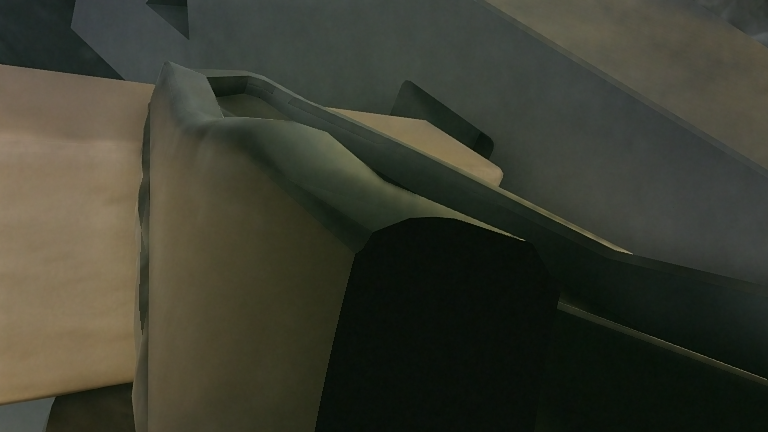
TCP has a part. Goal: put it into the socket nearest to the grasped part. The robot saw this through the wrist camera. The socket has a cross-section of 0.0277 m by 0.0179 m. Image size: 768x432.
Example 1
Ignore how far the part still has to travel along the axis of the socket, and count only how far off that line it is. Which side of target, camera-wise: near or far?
Near.
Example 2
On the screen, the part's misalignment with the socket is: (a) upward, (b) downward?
(b) downward
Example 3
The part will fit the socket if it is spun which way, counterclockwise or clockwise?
clockwise
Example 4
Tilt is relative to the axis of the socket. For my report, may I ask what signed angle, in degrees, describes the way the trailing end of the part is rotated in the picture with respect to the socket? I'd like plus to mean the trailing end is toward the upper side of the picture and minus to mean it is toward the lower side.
+7°
